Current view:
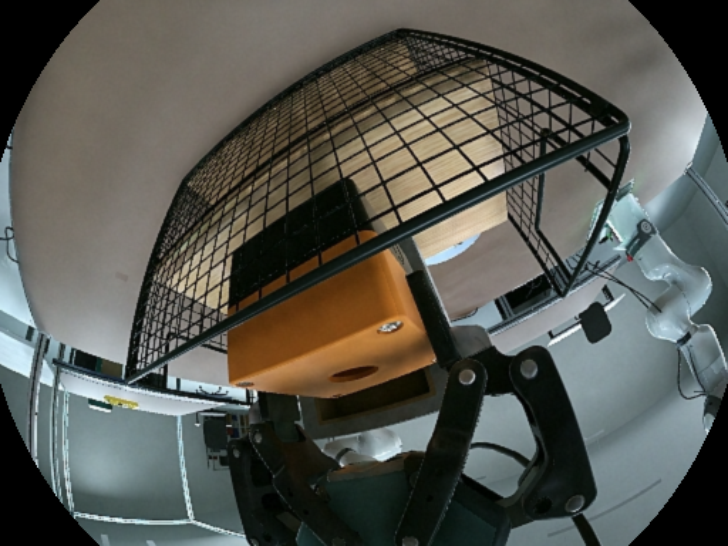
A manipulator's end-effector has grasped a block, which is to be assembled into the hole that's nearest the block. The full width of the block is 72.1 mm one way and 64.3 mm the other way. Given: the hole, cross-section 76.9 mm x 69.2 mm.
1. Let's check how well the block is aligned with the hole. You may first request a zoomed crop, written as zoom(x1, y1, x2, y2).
zoom(280, 220, 570, 510)
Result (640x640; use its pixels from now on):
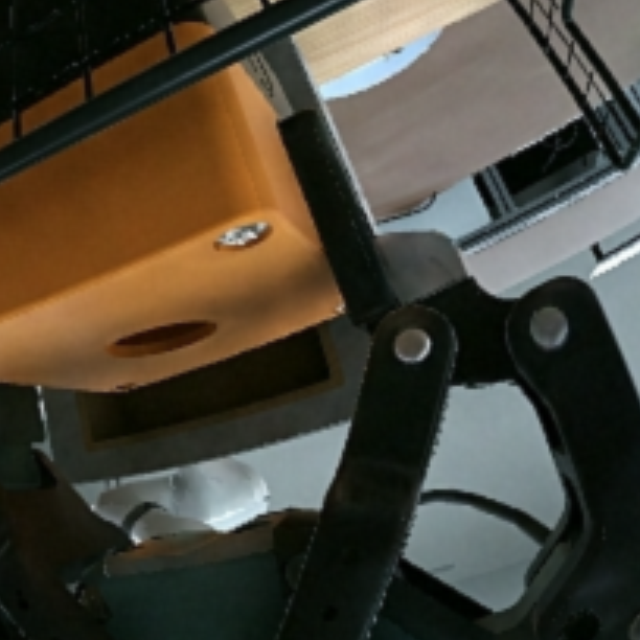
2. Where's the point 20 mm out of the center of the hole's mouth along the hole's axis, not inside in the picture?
(141, 294)
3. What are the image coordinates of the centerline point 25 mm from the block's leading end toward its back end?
(158, 213)
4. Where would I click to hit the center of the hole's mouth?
(176, 305)
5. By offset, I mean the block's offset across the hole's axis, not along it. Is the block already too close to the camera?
Yes
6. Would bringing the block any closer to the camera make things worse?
Yes
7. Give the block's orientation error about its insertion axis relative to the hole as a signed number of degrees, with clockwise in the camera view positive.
-2°
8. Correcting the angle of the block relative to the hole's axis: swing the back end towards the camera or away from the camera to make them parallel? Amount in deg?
0°
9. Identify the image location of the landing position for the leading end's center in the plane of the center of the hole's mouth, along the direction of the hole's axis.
(229, 254)
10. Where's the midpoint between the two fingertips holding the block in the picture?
(123, 183)
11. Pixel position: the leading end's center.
(204, 240)
